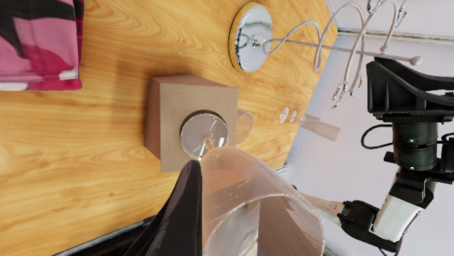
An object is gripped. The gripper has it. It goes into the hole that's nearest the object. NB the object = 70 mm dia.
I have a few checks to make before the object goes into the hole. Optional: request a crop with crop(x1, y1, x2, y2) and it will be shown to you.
crop(130, 36, 350, 256)
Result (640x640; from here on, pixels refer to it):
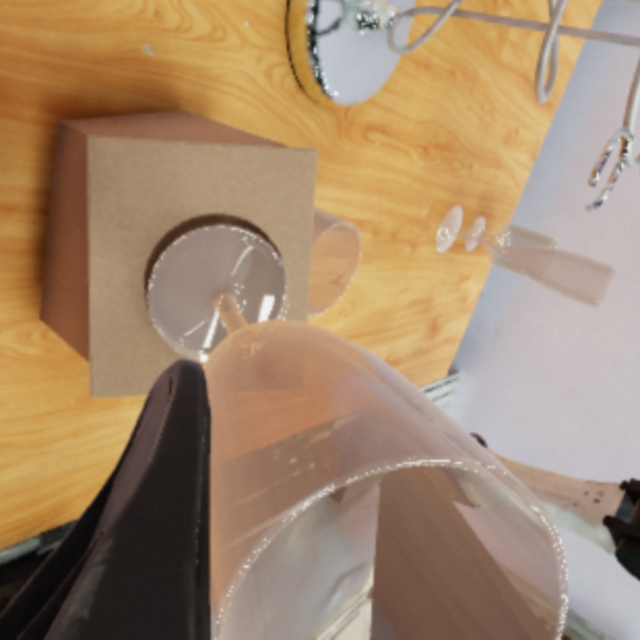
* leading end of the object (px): [220, 295]
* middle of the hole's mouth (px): [216, 285]
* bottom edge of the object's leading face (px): [221, 362]
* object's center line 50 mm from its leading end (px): [234, 322]
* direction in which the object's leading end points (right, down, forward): [-0.22, -0.17, 0.96]
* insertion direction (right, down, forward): [-0.22, -0.19, 0.96]
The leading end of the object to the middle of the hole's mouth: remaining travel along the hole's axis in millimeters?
Hard to tell when looking along the axis: roughly 0 to 17 mm. A side view would help.
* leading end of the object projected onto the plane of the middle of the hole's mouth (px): [219, 293]
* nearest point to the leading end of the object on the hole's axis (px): [217, 286]
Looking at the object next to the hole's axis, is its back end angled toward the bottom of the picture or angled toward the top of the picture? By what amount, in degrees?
up, 1°
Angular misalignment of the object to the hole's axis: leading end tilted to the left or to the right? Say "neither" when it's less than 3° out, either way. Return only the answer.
neither
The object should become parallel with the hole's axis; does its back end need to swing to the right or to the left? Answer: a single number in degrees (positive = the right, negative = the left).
0
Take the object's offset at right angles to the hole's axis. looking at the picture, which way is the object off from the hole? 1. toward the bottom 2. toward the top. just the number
1
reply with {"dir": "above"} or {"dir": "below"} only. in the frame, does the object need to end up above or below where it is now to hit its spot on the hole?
{"dir": "above"}
